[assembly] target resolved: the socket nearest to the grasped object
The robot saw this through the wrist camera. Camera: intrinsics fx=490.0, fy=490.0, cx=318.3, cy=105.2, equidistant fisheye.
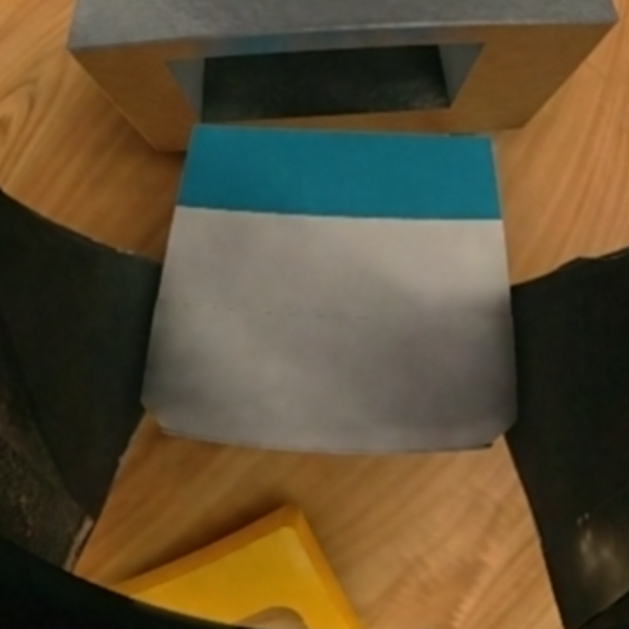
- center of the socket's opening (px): (326, 87)
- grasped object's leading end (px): (340, 168)
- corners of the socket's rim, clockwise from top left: (163, 60), (485, 42), (450, 108), (201, 123)
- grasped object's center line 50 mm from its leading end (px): (330, 388)
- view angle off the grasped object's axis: 61.2 degrees
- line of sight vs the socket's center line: 63.9 degrees
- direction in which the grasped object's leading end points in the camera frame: [0.06, -0.81, 0.59]
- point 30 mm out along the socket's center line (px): (335, 218)
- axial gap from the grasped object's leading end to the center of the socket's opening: 16.2 mm
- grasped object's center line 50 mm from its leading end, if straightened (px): (356, 385)
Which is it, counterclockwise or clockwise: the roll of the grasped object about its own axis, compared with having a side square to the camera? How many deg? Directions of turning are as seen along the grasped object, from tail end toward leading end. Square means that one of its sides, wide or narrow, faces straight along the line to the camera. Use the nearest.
clockwise, 0.2 degrees
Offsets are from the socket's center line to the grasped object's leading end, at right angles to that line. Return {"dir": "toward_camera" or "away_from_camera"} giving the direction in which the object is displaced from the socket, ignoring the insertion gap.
{"dir": "away_from_camera"}
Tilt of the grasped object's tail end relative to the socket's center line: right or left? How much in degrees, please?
left, 6.0 degrees
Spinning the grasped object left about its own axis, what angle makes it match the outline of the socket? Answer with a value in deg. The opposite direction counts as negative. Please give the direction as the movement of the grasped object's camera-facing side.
+0.1
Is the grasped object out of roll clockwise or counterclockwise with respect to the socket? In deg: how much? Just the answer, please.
clockwise, 0.1 degrees
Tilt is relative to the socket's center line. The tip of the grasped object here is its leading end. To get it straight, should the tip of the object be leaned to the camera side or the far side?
Lean it 12.4° to the camera side.
